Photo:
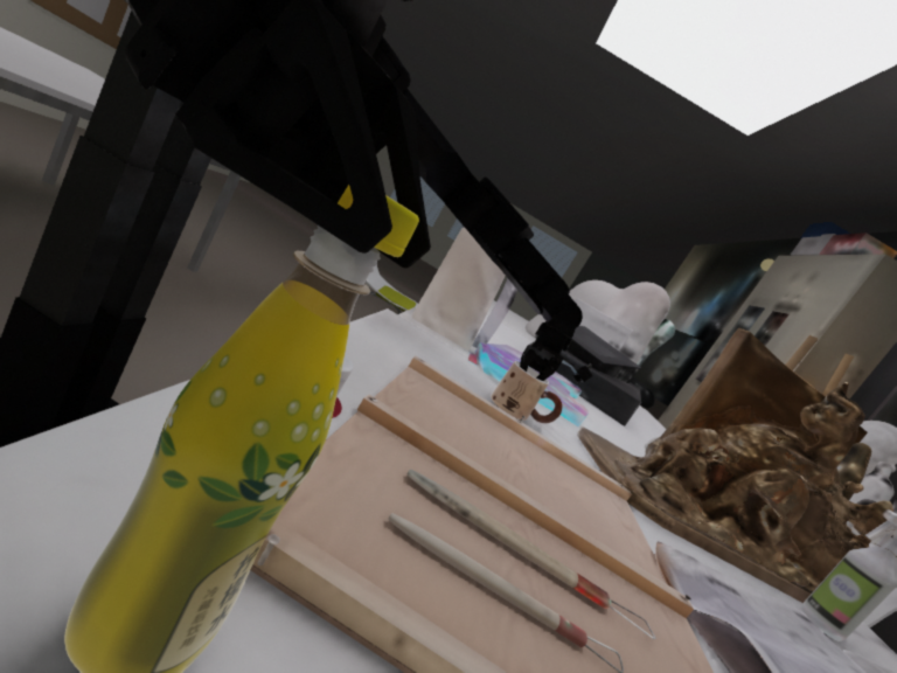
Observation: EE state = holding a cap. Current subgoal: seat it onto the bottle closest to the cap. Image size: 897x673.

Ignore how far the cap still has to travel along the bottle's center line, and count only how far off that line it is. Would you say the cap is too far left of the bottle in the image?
No
